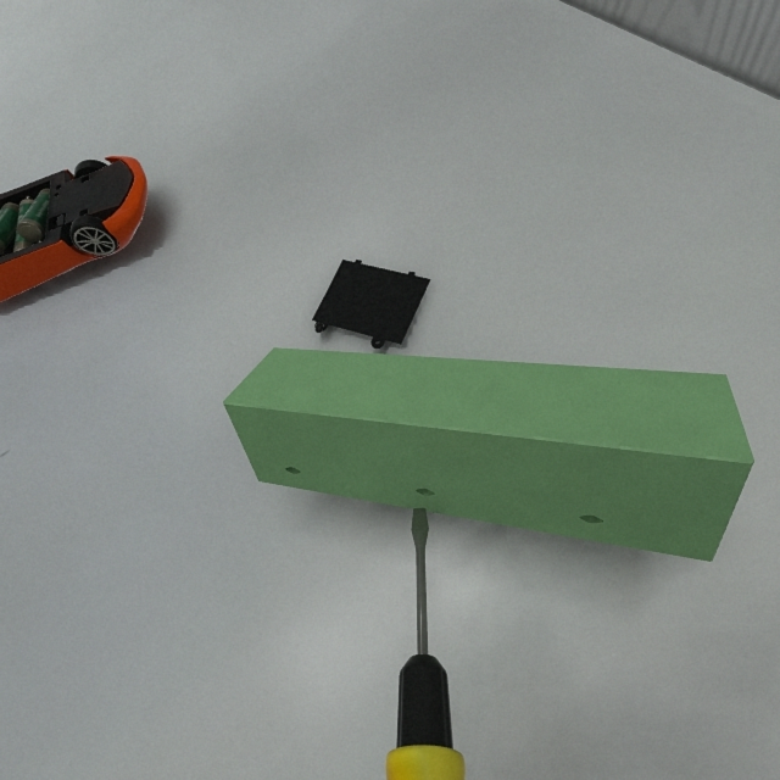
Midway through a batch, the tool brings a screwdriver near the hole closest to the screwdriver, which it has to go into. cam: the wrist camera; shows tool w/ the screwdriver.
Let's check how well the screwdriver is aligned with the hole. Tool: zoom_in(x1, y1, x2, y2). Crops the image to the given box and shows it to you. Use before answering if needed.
zoom_in(330, 460, 480, 610)
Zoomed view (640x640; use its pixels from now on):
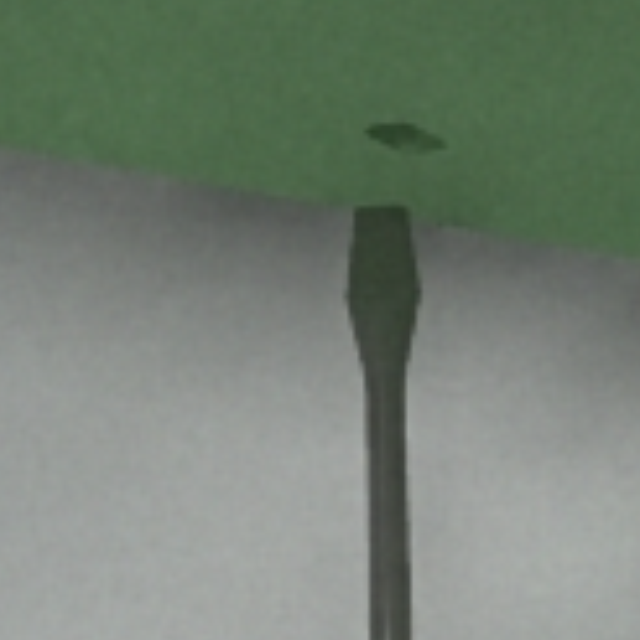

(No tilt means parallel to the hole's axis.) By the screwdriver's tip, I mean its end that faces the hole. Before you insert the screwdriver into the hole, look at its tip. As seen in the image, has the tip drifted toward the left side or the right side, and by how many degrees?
The left side, 17 degrees

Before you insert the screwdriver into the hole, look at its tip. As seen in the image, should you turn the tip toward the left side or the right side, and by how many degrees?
The right side, 17 degrees

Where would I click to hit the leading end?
[381, 206]

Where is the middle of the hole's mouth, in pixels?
[405, 138]

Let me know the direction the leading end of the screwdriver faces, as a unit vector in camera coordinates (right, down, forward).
[0.03, -0.64, 0.77]

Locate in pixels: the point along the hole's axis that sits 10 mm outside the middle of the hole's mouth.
[369, 238]

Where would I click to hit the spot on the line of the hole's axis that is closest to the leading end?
[381, 203]

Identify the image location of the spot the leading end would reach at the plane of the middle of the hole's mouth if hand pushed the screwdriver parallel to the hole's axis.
[404, 141]
